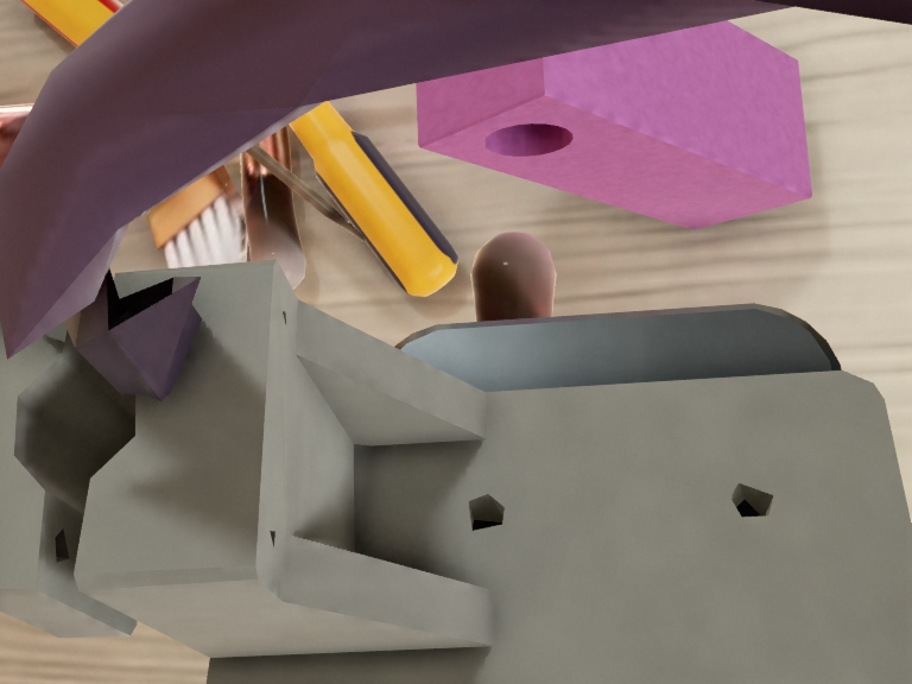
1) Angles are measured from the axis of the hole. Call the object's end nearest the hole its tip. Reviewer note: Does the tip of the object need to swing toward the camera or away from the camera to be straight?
The tip needs to swing 7° toward the camera.

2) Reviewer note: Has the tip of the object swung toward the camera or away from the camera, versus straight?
The tip has swung 7° away from the camera.

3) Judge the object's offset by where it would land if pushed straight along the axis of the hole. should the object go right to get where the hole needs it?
yes

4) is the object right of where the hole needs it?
no

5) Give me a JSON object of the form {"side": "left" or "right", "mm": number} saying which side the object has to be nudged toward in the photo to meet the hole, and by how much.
{"side": "right", "mm": 4}
